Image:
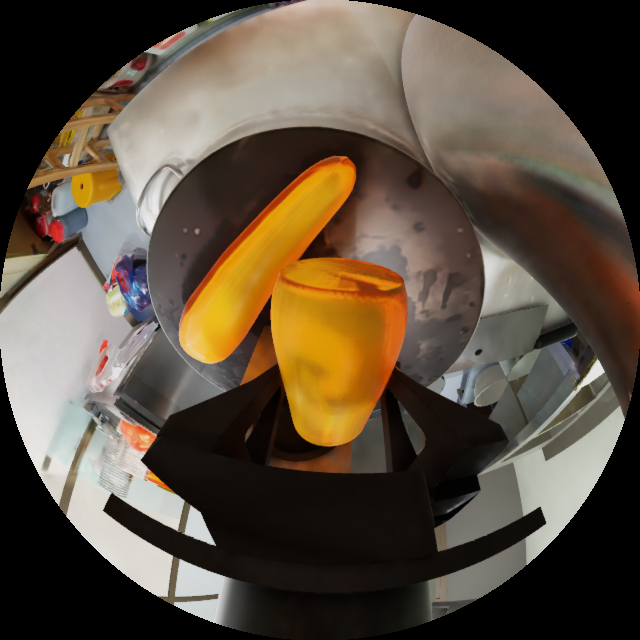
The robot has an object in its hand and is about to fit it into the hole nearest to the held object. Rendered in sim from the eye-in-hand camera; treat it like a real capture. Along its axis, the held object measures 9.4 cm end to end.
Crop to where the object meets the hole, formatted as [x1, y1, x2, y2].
[160, 180, 480, 500]
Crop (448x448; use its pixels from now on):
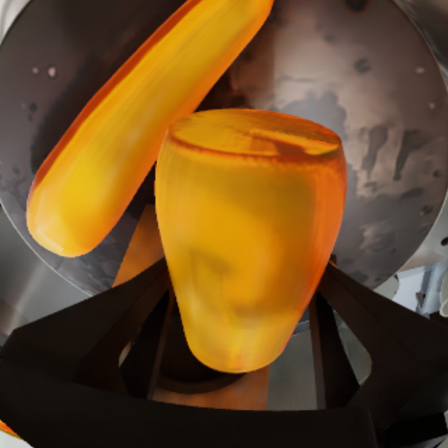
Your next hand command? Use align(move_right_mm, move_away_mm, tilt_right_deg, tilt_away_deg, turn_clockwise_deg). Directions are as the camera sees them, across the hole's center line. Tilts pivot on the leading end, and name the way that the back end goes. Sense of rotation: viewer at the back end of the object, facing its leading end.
align(-19.3, 1.0, -2, -11, 0)
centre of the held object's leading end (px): (237, 334)
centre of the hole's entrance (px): (195, 337)
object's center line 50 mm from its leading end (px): (246, 250)
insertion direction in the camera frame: [-0.01, 0.76, 0.65]
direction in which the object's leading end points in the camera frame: [-0.04, 0.87, 0.49]
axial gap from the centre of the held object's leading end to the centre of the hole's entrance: 5.0 mm
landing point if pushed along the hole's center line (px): (237, 338)
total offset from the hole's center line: 19.4 mm
